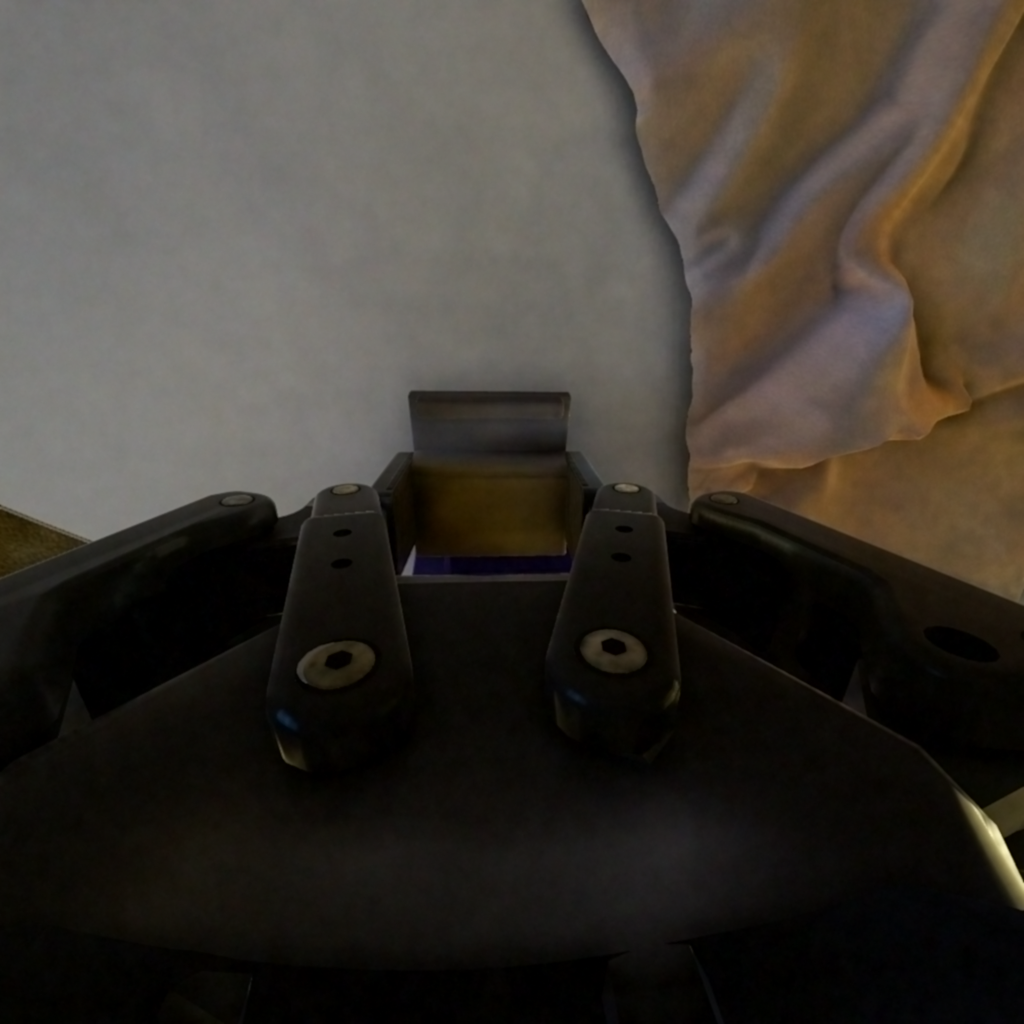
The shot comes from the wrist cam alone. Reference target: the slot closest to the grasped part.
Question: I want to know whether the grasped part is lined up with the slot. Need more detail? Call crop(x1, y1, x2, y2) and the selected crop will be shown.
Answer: crop(270, 300, 650, 680)
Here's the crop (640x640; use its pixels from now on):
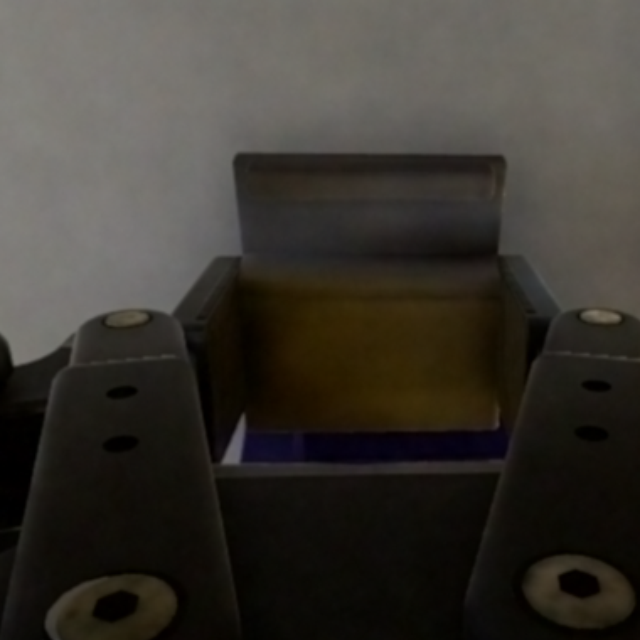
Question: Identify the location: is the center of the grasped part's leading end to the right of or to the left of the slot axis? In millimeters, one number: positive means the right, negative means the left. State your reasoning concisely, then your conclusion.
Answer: Leading end at [371, 399], slot at [411, 418]
Gap along the axis ≈ 6.9 mm
Pushed straight in, it lands at [372, 425]
Its miss has a component of 39.3 px to the left
Scale that way ≈ 5.34 px/mm
Offset = 39.3 / 5.34 = 7.4 mm
Answer: -7.4
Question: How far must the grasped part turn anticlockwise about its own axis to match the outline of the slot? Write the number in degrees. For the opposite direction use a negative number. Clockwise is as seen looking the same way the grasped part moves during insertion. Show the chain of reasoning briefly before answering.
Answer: Across its leading end, its midline runs from [251, 400] to [489, 397]
Matched to the slot, that would run from [251, 400] to [489, 397]
So it's rolled about 0°
Answer: 0
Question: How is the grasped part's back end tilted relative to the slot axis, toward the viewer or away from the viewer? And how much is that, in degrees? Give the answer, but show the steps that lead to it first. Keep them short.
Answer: If it were straight, the grasped part would be seen about 46° from end-on
It's seen about 51° from end-on
Its back end leans 51 - 46 = 5° away from the viewer, so its leading end points toward the viewer
Answer: Away, 5 degrees
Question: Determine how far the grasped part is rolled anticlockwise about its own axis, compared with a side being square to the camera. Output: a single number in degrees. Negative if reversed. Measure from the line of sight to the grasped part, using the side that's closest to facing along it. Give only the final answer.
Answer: 1
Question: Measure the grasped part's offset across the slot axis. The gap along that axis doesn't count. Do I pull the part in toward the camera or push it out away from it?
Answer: Push it out away from the camera, 2.0 mm.
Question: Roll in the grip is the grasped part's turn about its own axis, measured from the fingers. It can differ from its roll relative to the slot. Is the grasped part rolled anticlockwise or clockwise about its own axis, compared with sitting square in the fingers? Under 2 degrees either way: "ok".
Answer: ok
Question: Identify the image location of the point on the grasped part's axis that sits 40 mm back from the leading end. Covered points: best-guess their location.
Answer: [372, 190]
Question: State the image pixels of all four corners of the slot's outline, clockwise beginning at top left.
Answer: [297, 383], [518, 379], [536, 456], [291, 461]
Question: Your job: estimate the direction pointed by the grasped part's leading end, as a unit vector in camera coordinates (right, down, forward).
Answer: [-0.03, 0.81, 0.58]
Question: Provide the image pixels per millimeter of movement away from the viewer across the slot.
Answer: 3.8
